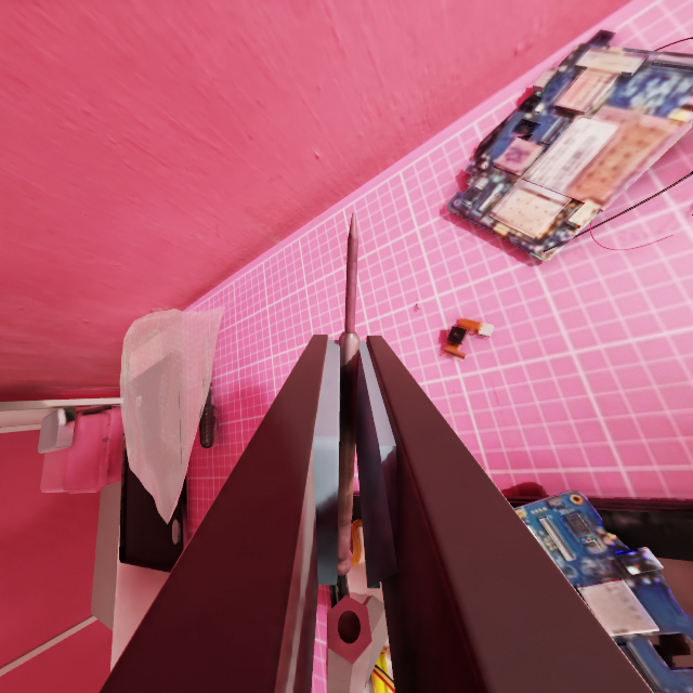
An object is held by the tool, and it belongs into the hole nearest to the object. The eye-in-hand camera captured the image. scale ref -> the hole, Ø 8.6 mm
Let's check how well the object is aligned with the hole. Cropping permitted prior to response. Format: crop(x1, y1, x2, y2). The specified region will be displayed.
crop(240, 500, 420, 680)
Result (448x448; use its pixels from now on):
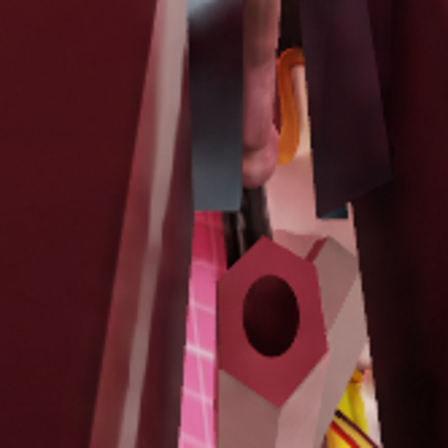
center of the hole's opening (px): (270, 314)
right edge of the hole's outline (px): (299, 318)
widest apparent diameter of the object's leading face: 63 px
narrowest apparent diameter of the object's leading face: 54 px
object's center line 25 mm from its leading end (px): (255, 24)
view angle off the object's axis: 30 degrees
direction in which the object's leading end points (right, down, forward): [-0.03, 0.95, 0.30]
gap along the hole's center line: 28.9 mm
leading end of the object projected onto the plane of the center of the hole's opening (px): (244, 267)
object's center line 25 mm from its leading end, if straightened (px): (257, 39)
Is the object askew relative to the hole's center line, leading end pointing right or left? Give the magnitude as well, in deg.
right, 1 degree
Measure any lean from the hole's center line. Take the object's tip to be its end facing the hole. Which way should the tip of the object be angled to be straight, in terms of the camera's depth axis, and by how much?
Away from the camera, 4°
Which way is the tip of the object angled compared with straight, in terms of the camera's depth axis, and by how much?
Toward the camera, 4°
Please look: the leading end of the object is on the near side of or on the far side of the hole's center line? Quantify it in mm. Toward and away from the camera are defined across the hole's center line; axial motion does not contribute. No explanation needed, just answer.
far side, 4.7 mm
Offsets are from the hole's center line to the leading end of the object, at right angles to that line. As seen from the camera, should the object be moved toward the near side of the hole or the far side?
near
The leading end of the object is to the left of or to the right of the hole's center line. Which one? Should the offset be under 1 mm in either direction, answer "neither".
left
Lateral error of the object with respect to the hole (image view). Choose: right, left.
Left
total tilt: 4 degrees
